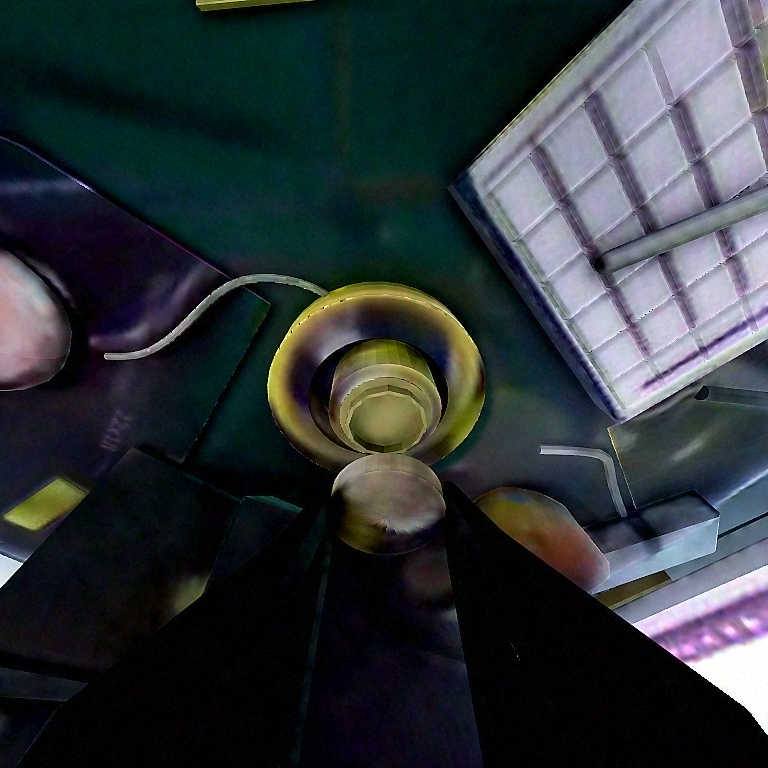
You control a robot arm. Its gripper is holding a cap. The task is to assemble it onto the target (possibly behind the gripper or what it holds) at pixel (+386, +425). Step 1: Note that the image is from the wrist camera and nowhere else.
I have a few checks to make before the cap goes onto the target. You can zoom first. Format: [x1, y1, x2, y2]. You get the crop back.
[230, 320, 480, 570]
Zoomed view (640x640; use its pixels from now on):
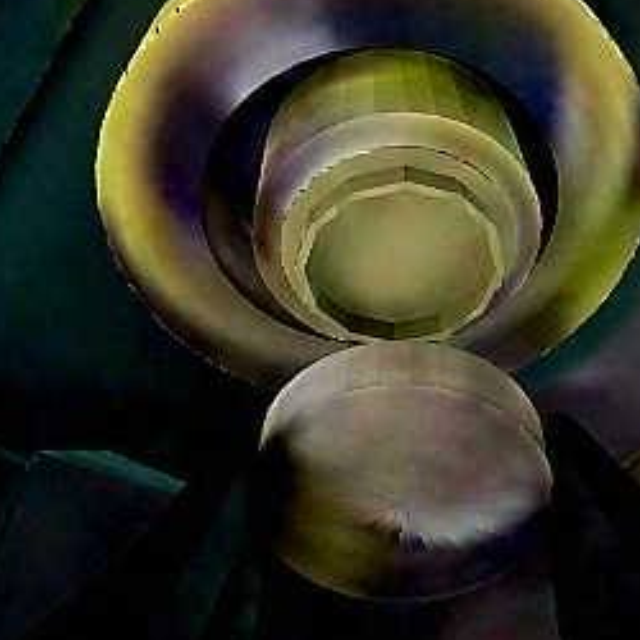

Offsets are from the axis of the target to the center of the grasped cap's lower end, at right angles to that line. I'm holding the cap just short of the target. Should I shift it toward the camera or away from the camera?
I should shift it toward the camera.

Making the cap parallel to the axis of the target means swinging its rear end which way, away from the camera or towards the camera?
Away

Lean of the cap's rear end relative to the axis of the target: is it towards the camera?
Yes

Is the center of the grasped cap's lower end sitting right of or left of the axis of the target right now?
Left

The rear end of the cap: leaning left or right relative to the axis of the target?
Left

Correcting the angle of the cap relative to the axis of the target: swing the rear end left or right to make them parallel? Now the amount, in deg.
Right, 3 deg

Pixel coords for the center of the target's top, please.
(401, 270)

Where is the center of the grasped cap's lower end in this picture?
(402, 453)

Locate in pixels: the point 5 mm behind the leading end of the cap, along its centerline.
(402, 482)

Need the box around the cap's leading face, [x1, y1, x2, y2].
[260, 340, 543, 551]

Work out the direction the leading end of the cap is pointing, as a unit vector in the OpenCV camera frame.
[0.00, -0.44, 0.90]

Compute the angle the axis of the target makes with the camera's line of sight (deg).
39 deg

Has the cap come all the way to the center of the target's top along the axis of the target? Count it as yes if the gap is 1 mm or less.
No

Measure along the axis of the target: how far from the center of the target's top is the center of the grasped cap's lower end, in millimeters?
27.6 mm

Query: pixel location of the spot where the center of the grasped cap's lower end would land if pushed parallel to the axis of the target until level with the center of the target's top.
(392, 320)

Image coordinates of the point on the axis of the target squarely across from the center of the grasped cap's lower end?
(413, 399)

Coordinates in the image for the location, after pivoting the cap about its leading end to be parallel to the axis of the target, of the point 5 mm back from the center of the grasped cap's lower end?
(404, 484)

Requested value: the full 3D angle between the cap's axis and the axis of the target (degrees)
6 deg
